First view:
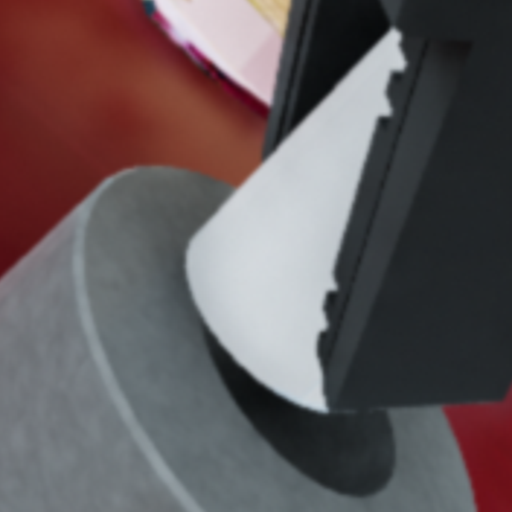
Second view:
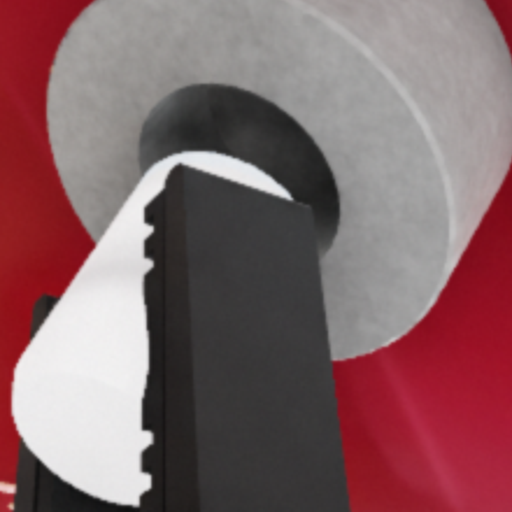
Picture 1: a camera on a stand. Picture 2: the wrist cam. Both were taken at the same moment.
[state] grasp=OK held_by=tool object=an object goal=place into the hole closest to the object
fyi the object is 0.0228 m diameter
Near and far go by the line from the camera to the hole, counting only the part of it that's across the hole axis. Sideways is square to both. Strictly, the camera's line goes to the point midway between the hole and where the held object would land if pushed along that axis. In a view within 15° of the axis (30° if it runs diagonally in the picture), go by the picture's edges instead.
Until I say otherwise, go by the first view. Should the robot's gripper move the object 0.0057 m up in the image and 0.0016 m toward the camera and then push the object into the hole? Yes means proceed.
No. That move goes the wrong way. Tilt the object's back end 4° down in the image and 5° away from the camera, pivoting on its leading end. Shift the object 0.0057 m down in the image and 0.0016 m toward the camera. Then slide it straight in.
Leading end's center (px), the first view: x=283, y=313
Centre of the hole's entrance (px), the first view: x=302, y=374
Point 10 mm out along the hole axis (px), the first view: x=379, y=312
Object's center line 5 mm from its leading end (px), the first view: x=315, y=280
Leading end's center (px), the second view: x=223, y=231
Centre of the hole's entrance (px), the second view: x=236, y=185
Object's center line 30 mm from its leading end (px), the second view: x=107, y=424
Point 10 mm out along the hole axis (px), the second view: x=193, y=234
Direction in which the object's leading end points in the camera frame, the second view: [0.35, -0.60, 0.72]
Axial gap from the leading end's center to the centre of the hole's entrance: 0.0016 m
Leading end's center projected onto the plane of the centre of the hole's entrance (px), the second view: x=229, y=224
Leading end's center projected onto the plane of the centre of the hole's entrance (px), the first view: x=271, y=323
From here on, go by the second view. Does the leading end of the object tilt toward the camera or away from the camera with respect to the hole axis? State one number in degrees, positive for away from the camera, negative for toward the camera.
-1
